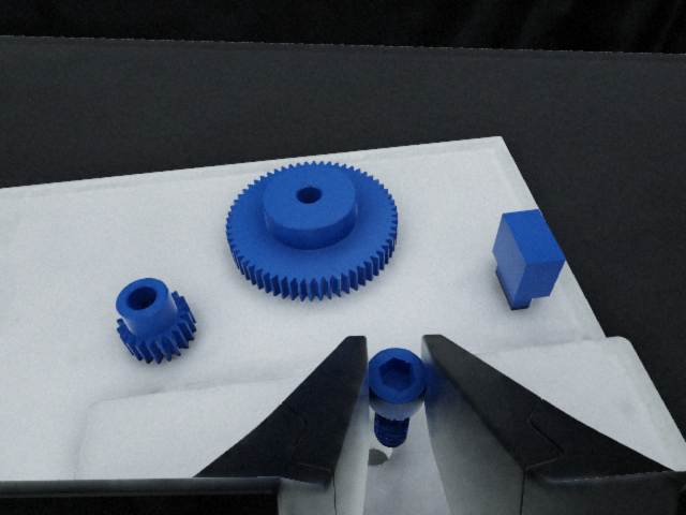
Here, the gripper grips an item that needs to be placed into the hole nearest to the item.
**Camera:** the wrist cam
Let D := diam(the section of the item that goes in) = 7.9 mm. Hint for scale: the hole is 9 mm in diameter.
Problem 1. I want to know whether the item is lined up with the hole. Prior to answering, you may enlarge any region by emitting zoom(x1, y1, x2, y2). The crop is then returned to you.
zoom(340, 360, 460, 480)
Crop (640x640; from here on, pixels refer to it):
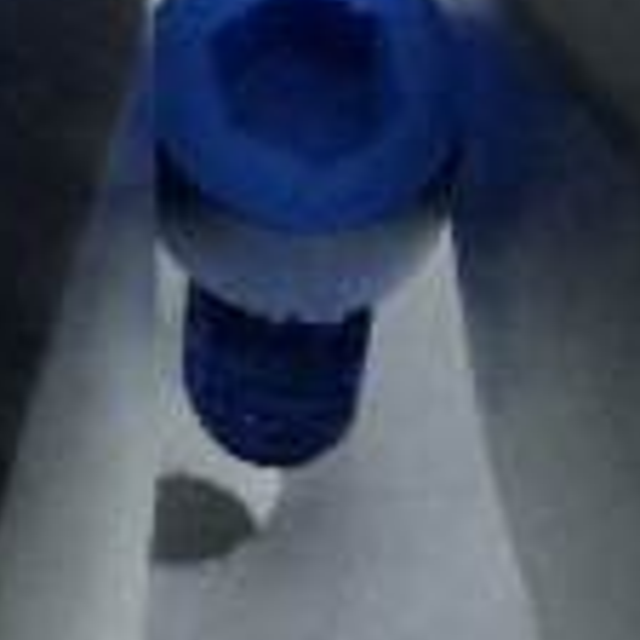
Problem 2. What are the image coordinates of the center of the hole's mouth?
[181, 464]
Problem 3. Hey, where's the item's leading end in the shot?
[271, 379]
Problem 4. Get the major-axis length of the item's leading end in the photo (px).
182
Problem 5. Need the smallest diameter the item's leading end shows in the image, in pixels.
170
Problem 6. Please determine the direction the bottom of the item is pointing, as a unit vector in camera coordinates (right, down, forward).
[0.03, 0.66, 0.75]
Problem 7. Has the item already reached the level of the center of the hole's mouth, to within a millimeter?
no
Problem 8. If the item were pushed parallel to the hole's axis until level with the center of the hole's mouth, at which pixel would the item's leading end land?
[266, 447]
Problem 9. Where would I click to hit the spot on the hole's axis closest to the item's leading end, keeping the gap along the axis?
[182, 397]
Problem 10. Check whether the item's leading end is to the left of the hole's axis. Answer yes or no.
no
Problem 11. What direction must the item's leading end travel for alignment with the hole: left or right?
left
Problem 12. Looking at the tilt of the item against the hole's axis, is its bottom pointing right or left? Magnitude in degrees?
1° left
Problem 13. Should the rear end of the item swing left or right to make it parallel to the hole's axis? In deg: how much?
1° left
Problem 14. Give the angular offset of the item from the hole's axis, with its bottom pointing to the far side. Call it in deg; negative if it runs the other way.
-1
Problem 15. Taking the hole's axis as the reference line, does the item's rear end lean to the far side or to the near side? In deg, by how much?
1° to the far side
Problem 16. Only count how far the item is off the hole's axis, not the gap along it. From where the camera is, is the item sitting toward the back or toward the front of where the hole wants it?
back
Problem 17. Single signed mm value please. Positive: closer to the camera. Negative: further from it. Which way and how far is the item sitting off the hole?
-1.1
